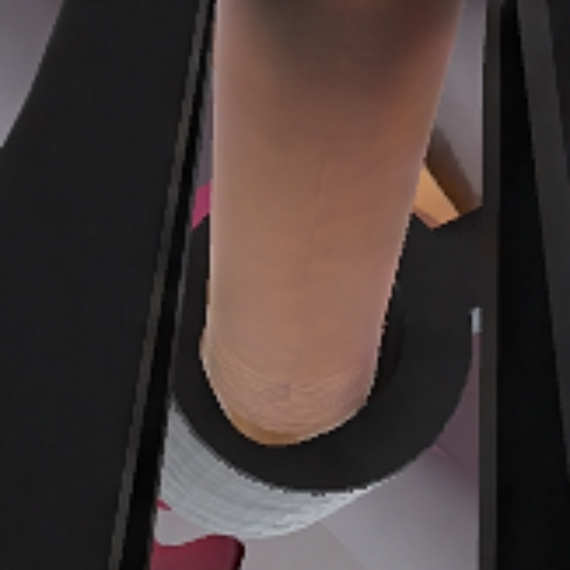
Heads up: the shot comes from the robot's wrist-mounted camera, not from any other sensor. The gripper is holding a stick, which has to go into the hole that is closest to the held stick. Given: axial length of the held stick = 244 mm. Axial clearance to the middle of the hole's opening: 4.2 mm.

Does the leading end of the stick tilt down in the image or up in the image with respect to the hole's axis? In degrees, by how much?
Down, 7.4°
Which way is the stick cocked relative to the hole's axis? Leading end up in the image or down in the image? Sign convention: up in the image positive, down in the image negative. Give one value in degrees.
-7.4
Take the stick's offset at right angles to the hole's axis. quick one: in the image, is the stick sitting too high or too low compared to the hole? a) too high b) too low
b
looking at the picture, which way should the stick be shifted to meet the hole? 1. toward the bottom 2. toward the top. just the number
2
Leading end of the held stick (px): (289, 359)
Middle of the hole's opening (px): (317, 330)
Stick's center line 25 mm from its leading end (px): (298, 287)
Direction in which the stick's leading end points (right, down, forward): [-0.06, 0.43, 0.90]
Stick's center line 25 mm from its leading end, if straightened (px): (324, 319)
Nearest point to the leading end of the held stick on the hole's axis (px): (322, 324)
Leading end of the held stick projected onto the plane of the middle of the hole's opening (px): (283, 365)
